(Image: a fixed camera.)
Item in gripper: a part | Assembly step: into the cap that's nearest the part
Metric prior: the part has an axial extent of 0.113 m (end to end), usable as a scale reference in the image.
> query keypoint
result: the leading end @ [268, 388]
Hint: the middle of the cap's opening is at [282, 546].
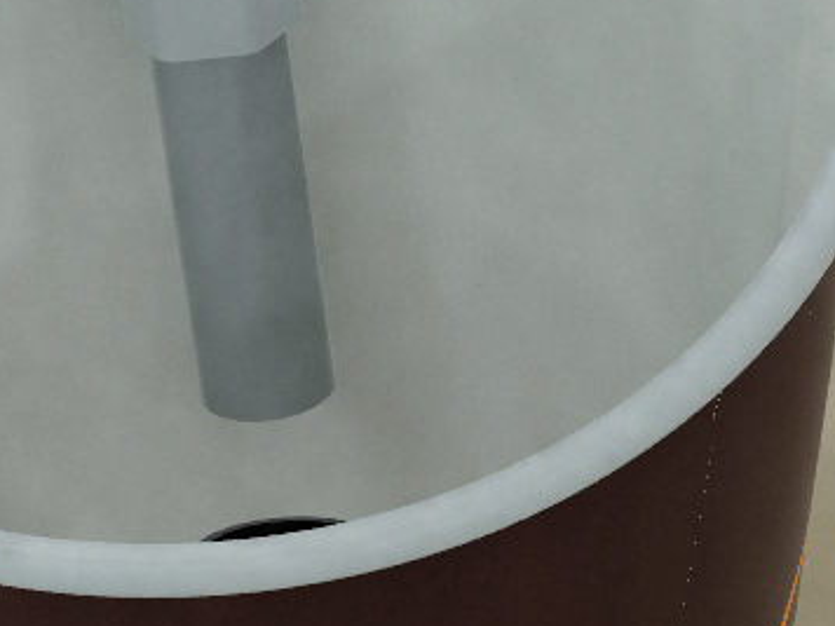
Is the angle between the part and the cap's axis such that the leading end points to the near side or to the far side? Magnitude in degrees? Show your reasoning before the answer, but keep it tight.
If it were straight, the part would be seen about 72° from end-on
It's seen about 62° from end-on
Its back end leans 72 - 62 = 10° to the near side, so its leading end points to the far side
Final answer: Far side, 10 deg
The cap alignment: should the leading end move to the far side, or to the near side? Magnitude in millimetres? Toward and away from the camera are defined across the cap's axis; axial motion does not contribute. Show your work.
Leading end at [268, 388], cap at [282, 546]
Gap along the axis ≈ 11.7 mm
Pushed straight in, it lands at [282, 556]
Its miss has a component of 10.4 px to the near side
Scale that way ≈ 4.9 px/mm
Offset = 10.4 / 4.9 = 2.1 mm
Final answer: Far side, 2.1 mm
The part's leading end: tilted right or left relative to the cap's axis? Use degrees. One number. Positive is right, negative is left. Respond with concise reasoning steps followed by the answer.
Leading end at [268, 388]
20 mm back along its center line: [228, 118]
If it were straight, that would be at [245, 97]
The difference has a component of 17.8 px left
At about 15.45 px/mm, that's 17.8 / 15.45 = 1.2 mm
Its back end leans asin(1.2 / 20) = 3° that way, so its leading end points right
Final answer: 3
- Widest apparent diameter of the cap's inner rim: 155 px
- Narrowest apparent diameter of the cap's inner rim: 50 px
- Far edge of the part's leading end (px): [265, 357]
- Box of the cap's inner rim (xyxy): [205, 520, 360, 572]
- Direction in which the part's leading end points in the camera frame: [0.16, 0.86, 0.49]
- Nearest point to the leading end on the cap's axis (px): [269, 378]
